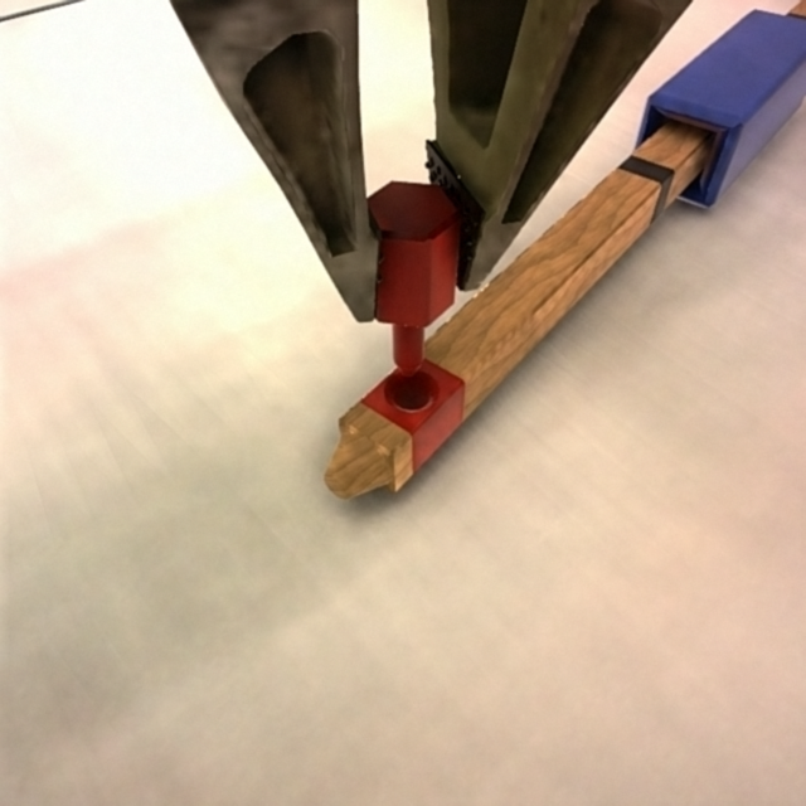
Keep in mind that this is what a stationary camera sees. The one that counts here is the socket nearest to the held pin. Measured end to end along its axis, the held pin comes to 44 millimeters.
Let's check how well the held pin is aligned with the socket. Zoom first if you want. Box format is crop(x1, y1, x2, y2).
crop(290, 220, 490, 420)
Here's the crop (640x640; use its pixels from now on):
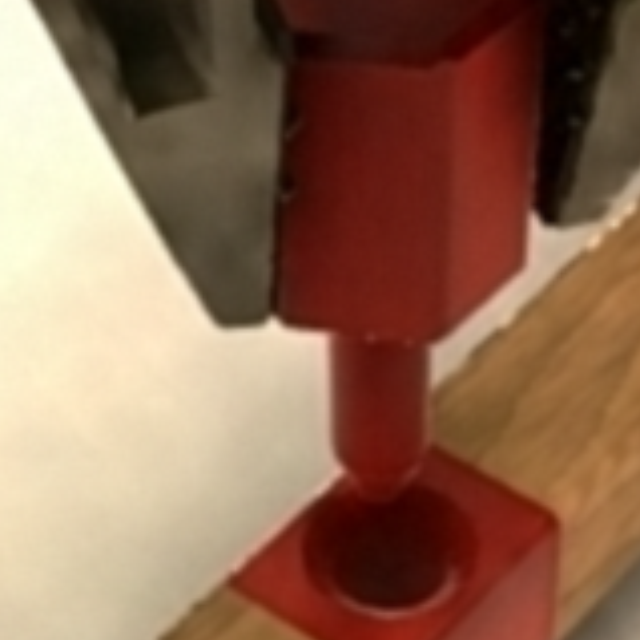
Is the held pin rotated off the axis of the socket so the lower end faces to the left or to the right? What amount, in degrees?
Left, 1°
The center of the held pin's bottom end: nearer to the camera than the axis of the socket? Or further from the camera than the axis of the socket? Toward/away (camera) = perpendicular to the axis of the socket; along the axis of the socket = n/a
Further
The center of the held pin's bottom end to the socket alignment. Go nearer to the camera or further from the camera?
Nearer
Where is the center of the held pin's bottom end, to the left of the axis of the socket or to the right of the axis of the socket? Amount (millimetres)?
Left, 0.7 mm
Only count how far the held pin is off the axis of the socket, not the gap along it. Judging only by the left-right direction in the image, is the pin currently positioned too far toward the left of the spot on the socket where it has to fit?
Yes
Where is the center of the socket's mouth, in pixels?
(390, 546)
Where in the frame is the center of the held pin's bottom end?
(379, 489)
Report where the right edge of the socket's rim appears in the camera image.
(471, 545)
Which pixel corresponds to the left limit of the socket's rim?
(309, 548)
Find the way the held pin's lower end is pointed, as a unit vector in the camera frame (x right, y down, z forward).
[0.00, 0.63, 0.77]
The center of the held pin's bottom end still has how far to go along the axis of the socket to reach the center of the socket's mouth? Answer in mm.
2.7 mm
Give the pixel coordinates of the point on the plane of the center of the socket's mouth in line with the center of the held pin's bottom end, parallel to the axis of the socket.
(379, 514)
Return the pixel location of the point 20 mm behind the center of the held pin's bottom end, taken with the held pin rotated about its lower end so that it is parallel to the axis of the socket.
(374, 276)
